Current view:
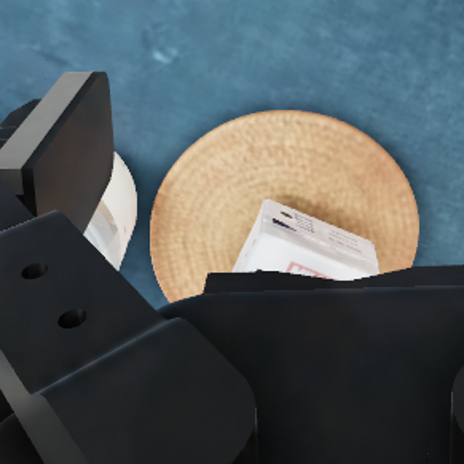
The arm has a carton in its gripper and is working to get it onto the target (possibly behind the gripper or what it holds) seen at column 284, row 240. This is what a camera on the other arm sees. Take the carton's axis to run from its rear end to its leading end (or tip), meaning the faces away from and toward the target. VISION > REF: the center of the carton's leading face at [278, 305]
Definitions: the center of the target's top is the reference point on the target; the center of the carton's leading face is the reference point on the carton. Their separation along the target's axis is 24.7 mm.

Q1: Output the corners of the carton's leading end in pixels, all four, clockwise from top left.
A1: [266, 196], [372, 240], [290, 411], [184, 370]
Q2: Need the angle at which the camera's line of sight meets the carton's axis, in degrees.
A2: 31
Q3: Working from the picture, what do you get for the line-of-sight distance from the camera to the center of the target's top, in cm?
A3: 48.0 cm
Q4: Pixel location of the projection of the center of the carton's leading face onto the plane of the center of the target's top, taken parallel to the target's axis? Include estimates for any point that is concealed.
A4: [280, 275]
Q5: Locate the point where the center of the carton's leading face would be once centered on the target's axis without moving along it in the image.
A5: [282, 269]
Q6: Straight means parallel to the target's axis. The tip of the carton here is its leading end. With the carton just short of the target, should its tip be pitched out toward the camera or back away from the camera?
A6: Out toward the camera
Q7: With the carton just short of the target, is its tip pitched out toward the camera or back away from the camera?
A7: Back away from the camera
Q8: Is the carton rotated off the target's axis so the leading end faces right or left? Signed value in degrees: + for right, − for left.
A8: -1
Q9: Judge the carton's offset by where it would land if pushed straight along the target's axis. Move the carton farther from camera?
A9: No
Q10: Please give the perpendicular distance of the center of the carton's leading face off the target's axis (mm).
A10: 22.8
